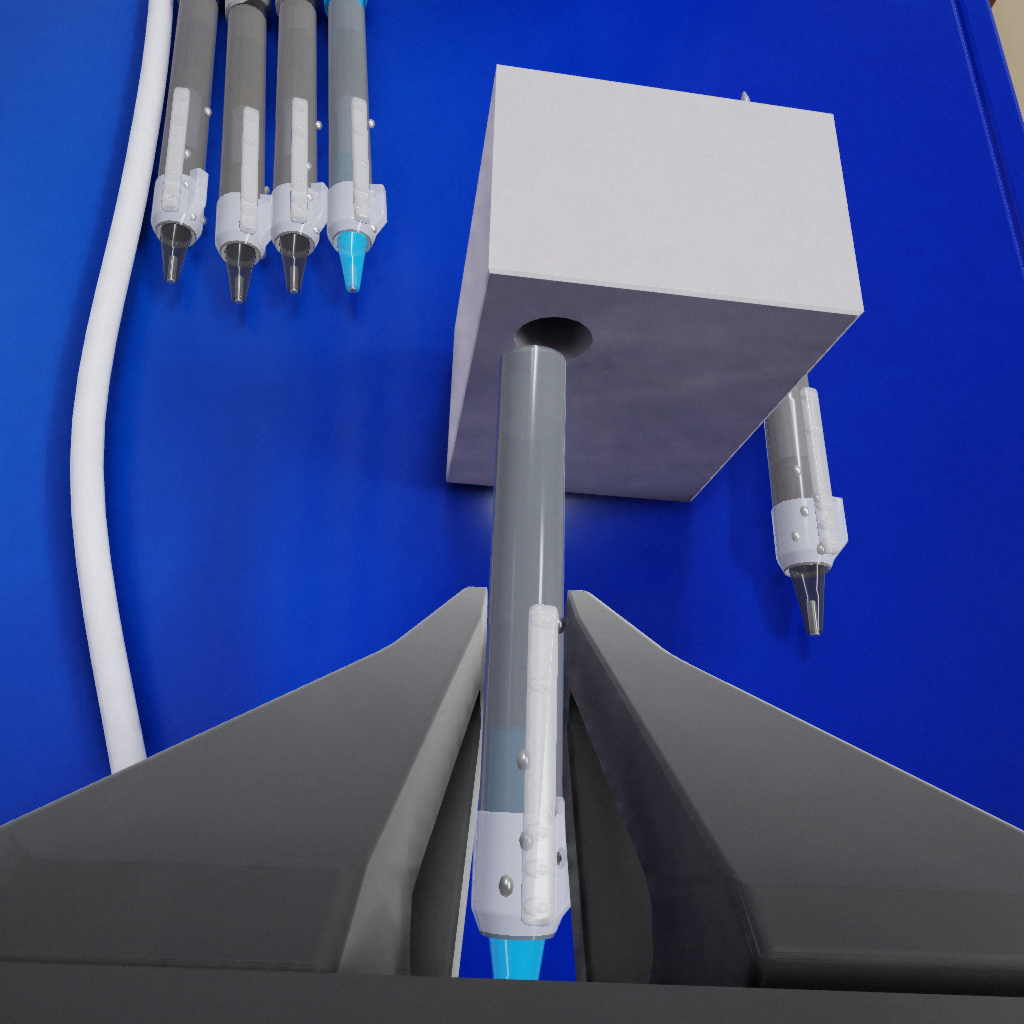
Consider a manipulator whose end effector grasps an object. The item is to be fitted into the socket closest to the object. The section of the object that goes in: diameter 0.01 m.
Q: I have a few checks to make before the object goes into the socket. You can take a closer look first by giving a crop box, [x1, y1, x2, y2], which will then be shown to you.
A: [370, 250, 720, 600]
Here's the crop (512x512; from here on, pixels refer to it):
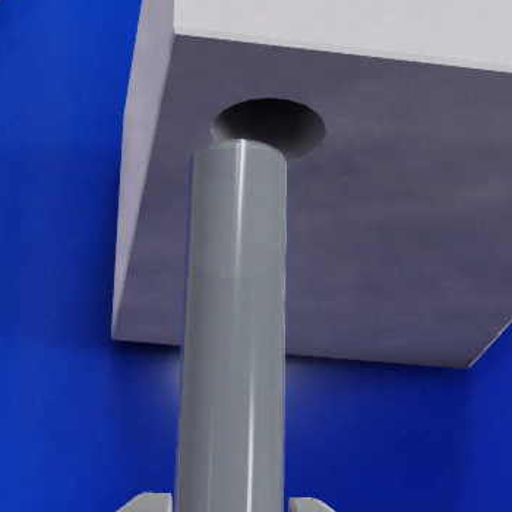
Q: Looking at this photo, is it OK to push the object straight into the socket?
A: Not yet. Swing the object's rear end 4 deg toward the camera, pivoting on its leading end. Shift the object 3.1 mm right. Then slide it straight in.
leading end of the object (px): [237, 163]
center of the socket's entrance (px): [268, 131]
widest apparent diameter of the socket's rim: 114 px
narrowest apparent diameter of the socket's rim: 64 px
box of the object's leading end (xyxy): [189, 138, 286, 185]
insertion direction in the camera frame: [0.02, -0.93, 0.37]
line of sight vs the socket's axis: 57 deg
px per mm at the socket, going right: 9.8
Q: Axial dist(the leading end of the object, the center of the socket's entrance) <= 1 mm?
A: no
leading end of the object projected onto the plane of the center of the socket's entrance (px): [238, 134]
